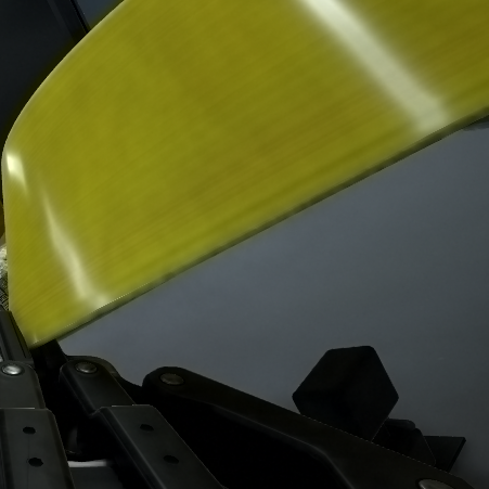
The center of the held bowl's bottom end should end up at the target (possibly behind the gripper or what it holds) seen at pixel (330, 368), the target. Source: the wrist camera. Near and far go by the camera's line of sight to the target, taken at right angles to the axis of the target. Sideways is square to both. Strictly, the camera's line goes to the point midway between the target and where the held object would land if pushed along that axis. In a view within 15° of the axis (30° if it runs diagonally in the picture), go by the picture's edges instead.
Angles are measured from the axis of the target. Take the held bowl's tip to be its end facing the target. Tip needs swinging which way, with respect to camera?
Away from the camera.
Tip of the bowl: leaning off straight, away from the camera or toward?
Toward
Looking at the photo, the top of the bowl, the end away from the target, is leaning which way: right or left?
left
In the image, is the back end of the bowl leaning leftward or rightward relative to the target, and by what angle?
Leftward, 2°
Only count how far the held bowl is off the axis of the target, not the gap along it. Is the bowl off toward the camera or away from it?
toward
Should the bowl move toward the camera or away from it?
away
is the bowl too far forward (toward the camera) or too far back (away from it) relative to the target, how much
too far forward, 2 mm
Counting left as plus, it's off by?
-2 mm
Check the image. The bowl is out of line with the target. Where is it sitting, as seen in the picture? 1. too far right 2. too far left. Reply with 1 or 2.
1
